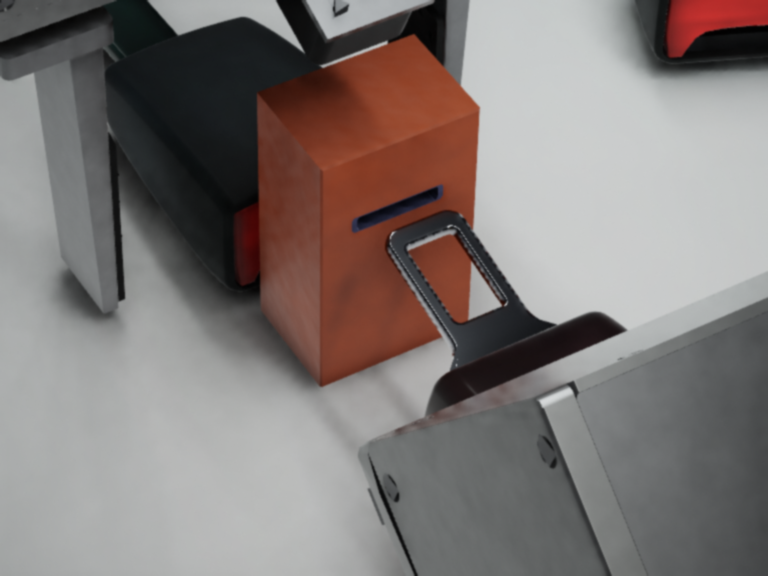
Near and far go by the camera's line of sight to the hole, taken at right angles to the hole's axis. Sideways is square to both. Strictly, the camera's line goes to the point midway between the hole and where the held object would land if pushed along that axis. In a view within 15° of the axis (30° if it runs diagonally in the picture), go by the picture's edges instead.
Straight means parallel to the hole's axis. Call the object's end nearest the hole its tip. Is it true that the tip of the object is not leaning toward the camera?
No
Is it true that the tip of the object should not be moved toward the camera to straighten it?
Yes
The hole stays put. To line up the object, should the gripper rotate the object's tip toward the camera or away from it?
Rotate the tip 11° away from the camera.
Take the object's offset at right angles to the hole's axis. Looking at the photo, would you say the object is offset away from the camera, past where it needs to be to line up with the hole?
No
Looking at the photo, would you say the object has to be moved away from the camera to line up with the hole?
Yes
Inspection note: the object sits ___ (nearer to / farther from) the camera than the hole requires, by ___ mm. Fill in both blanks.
Nearer to, 1.1 mm
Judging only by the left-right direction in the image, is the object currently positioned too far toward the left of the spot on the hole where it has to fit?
No
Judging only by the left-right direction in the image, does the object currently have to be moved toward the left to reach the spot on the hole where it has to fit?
Yes
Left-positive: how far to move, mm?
1.3 mm
